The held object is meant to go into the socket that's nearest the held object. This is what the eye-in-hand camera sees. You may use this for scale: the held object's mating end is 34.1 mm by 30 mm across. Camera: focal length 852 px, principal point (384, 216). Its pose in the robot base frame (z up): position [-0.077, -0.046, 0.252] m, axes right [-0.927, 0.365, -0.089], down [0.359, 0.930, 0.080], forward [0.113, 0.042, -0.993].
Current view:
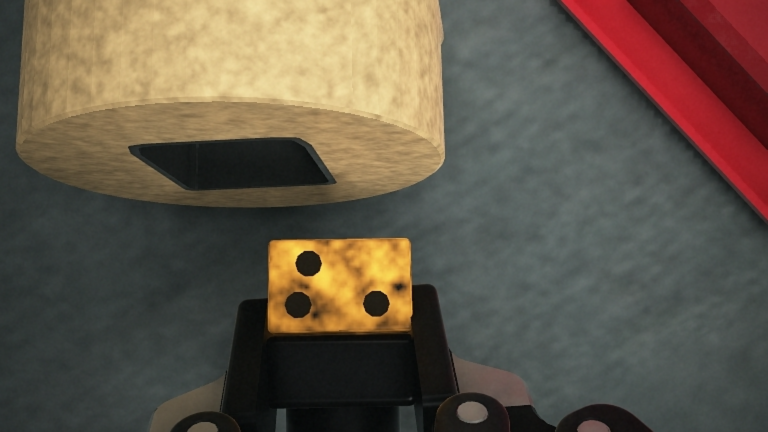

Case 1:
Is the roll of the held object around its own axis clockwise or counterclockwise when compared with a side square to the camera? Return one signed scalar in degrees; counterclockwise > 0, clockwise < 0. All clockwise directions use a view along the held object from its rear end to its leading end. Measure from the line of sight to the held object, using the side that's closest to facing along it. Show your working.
Across its leading end, its midline runs from (276, 252) to (406, 250)
Square to the camera, that would run from (276, 251) to (406, 250)
So it's rolled about 1° counterclockwise
So: 1
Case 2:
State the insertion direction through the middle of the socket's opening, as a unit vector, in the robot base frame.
[-0.31, -0.91, -0.27]
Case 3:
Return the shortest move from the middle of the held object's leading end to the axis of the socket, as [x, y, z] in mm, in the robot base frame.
[20.6, -7.7, 2.5]
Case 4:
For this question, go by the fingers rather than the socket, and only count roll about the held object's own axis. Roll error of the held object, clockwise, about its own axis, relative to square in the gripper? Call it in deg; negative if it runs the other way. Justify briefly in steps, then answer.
Across its leading end, its midline runs from (276, 252) to (406, 250)
Square in the fingers, that would run from (276, 252) to (406, 249)
So it's rolled about 0°
So: 0
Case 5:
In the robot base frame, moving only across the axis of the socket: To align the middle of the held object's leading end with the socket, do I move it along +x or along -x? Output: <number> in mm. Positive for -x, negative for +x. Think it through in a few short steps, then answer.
Move right ≈ -22.0 mm, along [-0.91, 0.37, -0.20]
Move to the far side ≈ 1.9 mm, along [0.28, 0.18, -0.94]
x: -22.0 × -0.91 + 1.9 × 0.28 = 20.6 mm
So: -20.6
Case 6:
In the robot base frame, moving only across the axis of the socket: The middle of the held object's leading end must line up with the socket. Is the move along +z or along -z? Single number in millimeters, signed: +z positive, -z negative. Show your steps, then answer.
Move right ≈ -22.0 mm, along [-0.91, 0.37, -0.20]
Move to the far side ≈ 1.9 mm, along [0.28, 0.18, -0.94]
z: -22.0 × -0.2 + 1.9 × -0.94 = 2.6 mm
So: 2.6
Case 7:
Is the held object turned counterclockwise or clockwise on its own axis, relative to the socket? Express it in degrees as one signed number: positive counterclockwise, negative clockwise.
-7
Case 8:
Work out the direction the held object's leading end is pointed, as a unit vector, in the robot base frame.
[-0.31, -0.91, -0.27]
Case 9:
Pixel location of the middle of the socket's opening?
(239, 166)
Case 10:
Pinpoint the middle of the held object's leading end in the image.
(341, 251)
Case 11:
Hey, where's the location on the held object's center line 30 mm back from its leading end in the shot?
(343, 393)
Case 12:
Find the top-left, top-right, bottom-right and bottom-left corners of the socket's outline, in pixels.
(129, 147), (298, 138), (330, 182), (191, 189)
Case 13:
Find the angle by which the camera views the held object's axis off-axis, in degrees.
81°
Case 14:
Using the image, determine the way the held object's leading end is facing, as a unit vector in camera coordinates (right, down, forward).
[-0.02, -0.98, 0.19]
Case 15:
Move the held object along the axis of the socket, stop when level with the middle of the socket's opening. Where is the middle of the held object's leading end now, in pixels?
(340, 164)
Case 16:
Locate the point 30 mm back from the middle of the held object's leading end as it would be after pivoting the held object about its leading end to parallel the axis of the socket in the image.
(343, 393)
